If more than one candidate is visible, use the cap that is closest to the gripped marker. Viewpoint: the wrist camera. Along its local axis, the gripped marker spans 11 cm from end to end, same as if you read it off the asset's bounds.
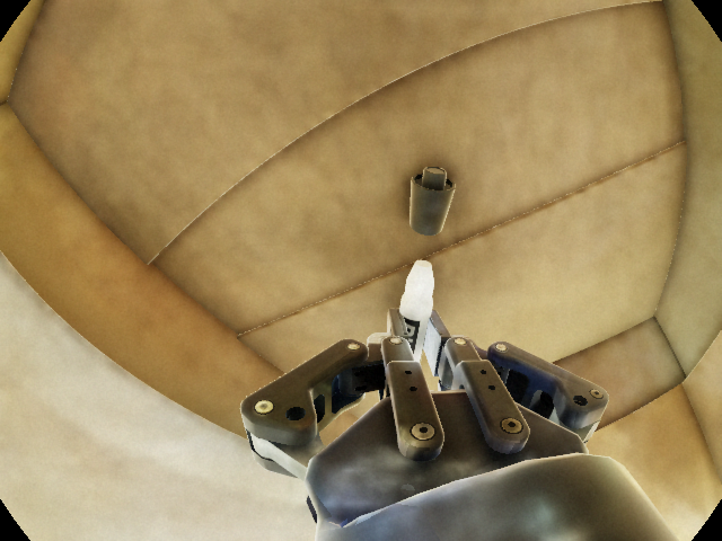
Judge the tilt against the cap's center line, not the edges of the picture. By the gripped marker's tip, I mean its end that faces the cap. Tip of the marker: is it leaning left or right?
Left.

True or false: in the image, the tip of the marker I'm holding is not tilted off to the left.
False

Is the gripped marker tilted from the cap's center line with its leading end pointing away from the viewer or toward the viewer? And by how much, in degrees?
away, 14.9°

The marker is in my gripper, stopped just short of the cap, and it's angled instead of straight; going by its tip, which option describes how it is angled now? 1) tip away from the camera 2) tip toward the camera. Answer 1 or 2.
1

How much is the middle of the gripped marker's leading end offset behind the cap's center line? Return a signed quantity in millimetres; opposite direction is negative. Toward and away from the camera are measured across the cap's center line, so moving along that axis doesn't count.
-2.5
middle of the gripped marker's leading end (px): (423, 263)
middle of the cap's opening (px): (425, 225)
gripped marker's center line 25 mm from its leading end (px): (416, 306)
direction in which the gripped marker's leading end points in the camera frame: [0.05, -0.90, -0.44]
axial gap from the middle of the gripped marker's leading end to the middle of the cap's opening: 20.0 mm
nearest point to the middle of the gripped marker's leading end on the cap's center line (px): (419, 259)
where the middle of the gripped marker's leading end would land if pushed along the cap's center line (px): (430, 229)
